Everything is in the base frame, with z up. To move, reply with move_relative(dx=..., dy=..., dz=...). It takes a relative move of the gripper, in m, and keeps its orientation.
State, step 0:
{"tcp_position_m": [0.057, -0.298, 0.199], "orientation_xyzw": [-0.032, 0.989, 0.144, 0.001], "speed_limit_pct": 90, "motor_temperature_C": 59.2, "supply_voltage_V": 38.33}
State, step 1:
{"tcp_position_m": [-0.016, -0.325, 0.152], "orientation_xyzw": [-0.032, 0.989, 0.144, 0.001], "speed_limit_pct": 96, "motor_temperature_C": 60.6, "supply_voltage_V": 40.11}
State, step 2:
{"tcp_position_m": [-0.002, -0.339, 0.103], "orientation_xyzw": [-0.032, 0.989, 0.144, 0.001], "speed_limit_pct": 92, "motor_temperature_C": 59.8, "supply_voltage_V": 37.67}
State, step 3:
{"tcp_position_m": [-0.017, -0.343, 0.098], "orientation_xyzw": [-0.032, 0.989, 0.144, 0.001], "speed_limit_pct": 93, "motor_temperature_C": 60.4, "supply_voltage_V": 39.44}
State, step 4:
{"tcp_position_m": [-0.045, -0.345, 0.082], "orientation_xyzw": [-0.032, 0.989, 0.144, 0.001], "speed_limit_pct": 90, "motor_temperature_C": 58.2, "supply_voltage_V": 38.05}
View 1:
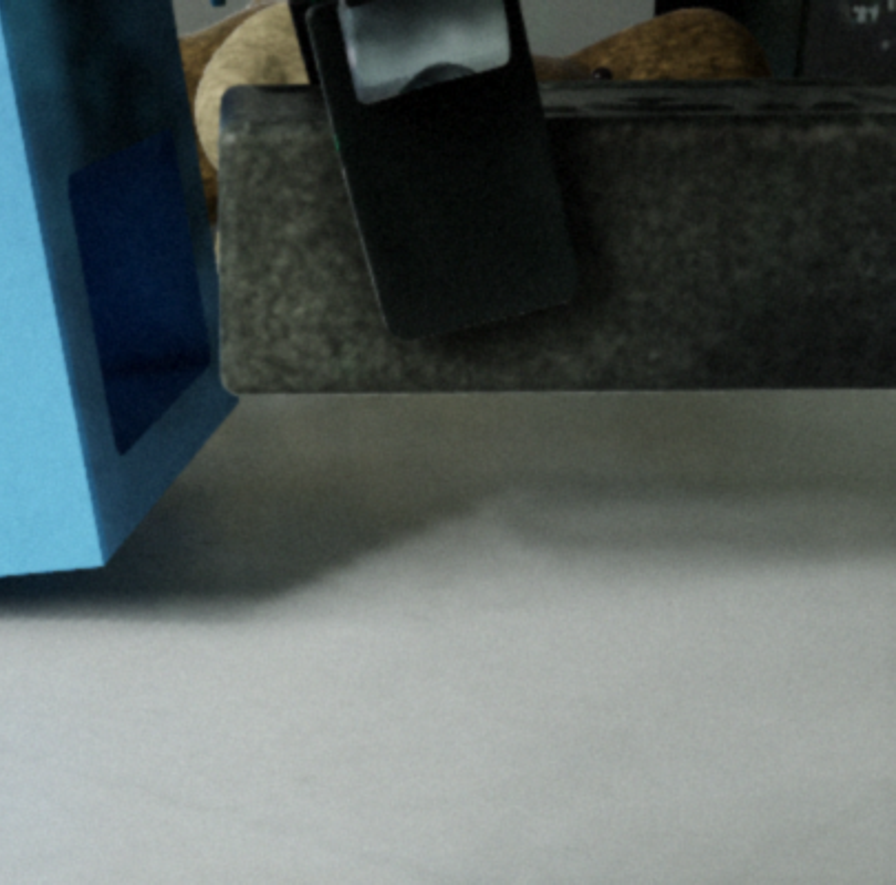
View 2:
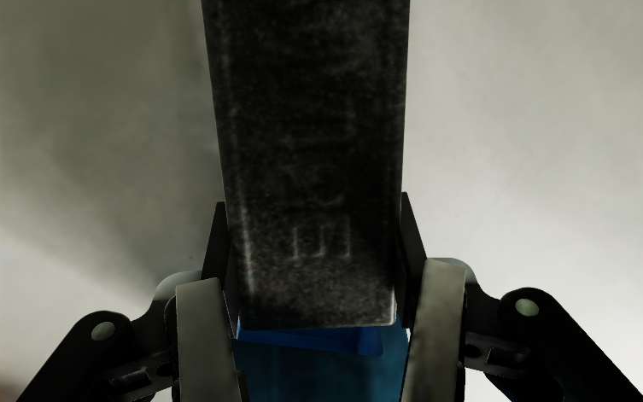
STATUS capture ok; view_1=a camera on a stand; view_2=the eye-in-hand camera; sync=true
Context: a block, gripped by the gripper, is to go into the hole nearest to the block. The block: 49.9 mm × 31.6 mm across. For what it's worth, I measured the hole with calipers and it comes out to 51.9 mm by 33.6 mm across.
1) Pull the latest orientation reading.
[-0.032, 0.989, 0.144, 0.001]
